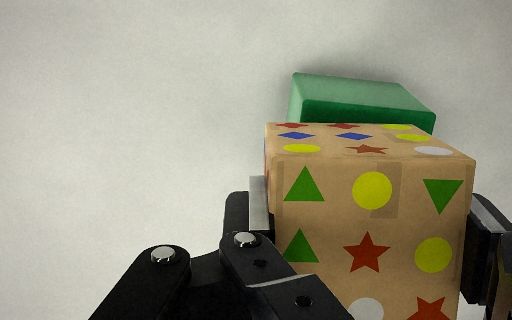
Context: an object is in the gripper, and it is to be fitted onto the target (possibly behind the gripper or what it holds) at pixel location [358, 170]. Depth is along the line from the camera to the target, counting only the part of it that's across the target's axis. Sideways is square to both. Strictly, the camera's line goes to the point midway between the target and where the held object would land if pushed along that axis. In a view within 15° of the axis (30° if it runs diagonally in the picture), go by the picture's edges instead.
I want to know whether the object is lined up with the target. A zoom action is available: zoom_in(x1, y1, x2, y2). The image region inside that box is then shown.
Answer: zoom_in(202, 10, 512, 320)
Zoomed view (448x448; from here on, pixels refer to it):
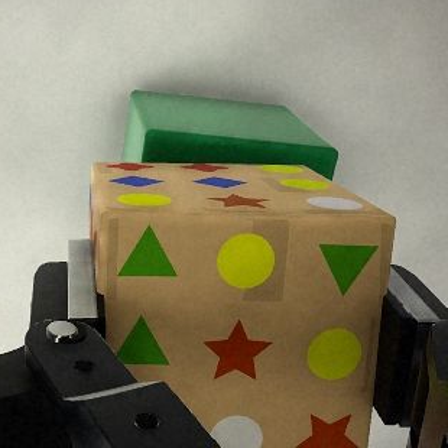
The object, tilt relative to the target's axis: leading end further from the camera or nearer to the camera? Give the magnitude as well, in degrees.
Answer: further, 7°
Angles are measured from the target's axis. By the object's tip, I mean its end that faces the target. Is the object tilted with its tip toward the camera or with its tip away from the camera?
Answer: It's tilted 7° with its tip away from the camera.
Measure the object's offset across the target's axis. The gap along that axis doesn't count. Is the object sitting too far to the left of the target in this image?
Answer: Yes
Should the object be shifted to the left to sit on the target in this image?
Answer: No
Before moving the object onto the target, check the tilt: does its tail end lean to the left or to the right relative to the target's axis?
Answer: right
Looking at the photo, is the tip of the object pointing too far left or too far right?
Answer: It's pointing too far left.
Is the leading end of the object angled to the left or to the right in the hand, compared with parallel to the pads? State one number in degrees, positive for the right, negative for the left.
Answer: 0
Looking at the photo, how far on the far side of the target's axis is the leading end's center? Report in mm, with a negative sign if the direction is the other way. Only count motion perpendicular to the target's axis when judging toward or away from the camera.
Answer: 2
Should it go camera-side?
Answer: Yes.
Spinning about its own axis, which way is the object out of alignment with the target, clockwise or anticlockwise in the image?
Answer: It's out anticlockwise.
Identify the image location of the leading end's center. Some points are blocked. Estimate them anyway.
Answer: [191, 265]
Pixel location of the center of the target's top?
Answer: [226, 231]
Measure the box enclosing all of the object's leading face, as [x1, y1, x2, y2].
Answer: [85, 159, 304, 364]
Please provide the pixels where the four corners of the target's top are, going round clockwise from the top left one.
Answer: [146, 130], [342, 150], [298, 322], [120, 306]
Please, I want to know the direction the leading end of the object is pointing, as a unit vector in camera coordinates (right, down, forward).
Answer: [-0.02, -0.24, 0.97]
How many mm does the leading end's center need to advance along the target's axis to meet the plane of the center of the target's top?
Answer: 7 mm
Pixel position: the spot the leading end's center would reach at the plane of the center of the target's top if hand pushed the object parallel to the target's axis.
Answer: [187, 254]
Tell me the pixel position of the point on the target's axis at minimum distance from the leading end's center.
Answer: [232, 242]
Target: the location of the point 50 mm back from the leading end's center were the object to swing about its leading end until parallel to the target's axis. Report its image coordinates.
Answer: [232, 377]
